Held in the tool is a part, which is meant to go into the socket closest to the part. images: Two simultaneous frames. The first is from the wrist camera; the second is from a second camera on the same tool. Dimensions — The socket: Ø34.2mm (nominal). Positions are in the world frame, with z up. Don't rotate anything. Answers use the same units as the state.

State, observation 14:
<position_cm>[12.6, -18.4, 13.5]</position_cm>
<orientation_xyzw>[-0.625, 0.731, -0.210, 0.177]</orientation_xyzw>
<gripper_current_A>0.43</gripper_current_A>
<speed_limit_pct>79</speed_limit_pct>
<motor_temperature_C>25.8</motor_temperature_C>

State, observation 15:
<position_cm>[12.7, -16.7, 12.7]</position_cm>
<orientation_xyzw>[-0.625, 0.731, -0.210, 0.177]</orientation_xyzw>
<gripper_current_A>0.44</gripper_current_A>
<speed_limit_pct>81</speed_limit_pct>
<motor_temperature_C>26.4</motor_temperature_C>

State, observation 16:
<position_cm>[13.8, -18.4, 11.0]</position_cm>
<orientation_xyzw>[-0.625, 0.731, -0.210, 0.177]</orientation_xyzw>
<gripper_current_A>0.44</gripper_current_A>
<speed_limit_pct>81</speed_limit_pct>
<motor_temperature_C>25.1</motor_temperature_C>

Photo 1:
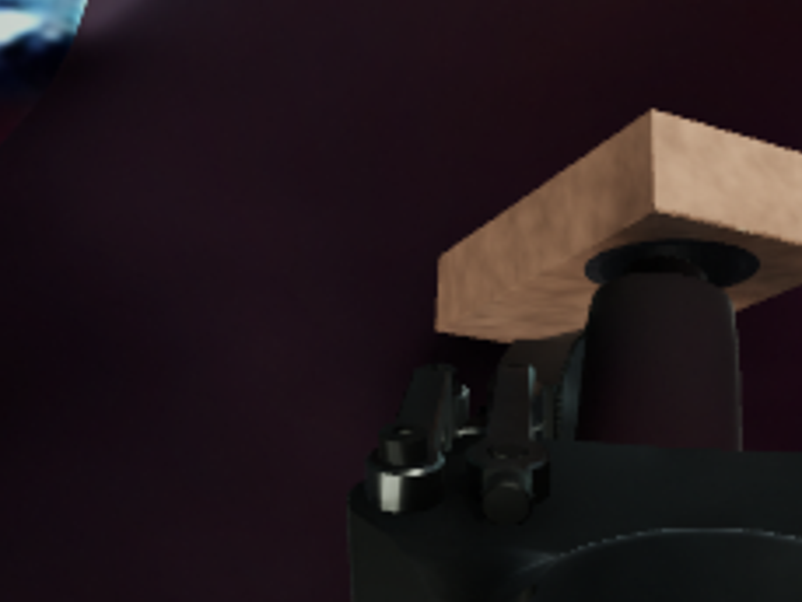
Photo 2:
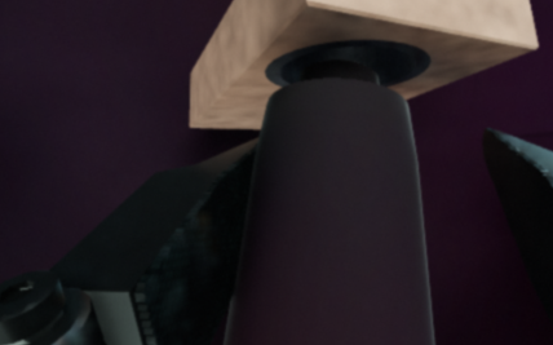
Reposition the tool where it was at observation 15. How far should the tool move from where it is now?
[-1.1, 1.7, 1.7]

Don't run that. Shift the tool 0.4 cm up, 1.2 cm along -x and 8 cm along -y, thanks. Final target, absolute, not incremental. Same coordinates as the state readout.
[12.6, -26.4, 11.4]
